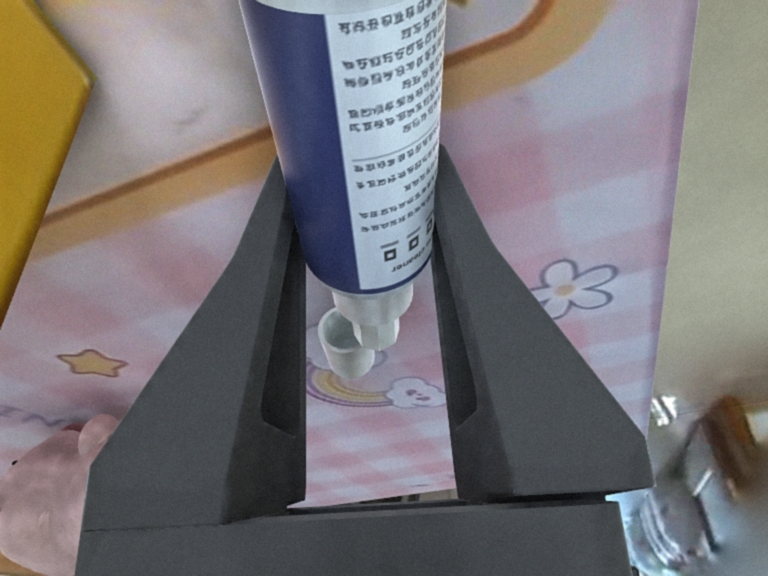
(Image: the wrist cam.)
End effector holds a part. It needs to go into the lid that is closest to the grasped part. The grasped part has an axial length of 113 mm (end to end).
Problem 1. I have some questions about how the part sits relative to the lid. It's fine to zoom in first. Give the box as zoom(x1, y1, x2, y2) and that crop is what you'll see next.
zoom(310, 190, 540, 420)
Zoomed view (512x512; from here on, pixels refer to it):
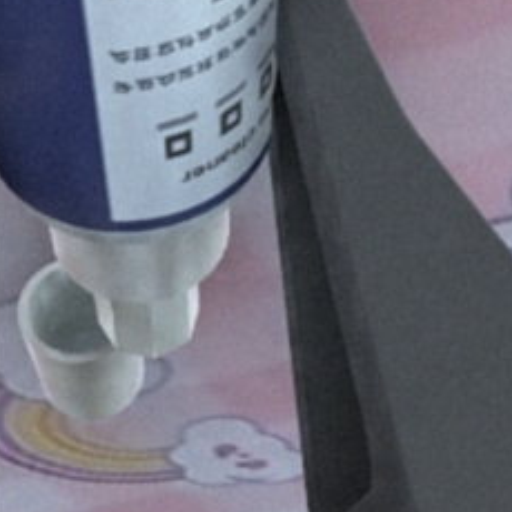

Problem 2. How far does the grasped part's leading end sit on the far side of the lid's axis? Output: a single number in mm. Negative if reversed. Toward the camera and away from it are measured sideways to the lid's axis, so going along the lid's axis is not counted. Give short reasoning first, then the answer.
Leading end at (148, 314), lid at (79, 307)
Gap along the axis ≈ 10.7 mm
Pushed straight in, it lands at (152, 350)
Its miss has a component of 54.6 px closer to the camera
Scale that way ≈ 5.96 px/mm
Offset = 54.6 / 5.96 = 9.2 mm
Answer: -9.2

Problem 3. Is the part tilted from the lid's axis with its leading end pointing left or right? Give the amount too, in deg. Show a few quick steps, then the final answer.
Leading end at (148, 314)
50 mm back along its center line: (124, 69)
If it were straight, that would be at (122, 79)
The difference has a component of 3.9 px right
At about 9.59 px/mm, that's 3.9 / 9.59 = 0.4 mm
Its tail end leans asin(0.4 / 50) = 0° that way
Answer: 0 degrees

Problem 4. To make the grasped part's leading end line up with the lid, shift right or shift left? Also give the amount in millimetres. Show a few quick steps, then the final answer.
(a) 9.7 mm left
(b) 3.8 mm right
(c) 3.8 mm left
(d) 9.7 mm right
Leading end at (148, 314), lid at (79, 307)
Gap along the axis ≈ 10.7 mm
Pushed straight in, it lands at (152, 350)
Its miss has a component of 65.9 px right
Scale that way ≈ 6.8 px/mm
Offset = 65.9 / 6.8 = 9.7 mm
Answer: a

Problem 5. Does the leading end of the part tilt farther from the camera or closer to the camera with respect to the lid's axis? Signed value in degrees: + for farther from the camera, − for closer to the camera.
-2

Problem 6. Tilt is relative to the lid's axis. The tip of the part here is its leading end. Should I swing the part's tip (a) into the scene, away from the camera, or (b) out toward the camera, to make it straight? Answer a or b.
a

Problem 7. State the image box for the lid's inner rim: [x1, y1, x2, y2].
[28, 264, 130, 353]

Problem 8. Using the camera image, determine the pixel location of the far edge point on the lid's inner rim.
(72, 264)

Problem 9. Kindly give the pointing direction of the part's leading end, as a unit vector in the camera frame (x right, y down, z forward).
[0.04, 0.58, 0.82]

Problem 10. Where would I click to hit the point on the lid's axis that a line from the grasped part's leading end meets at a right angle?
(71, 270)
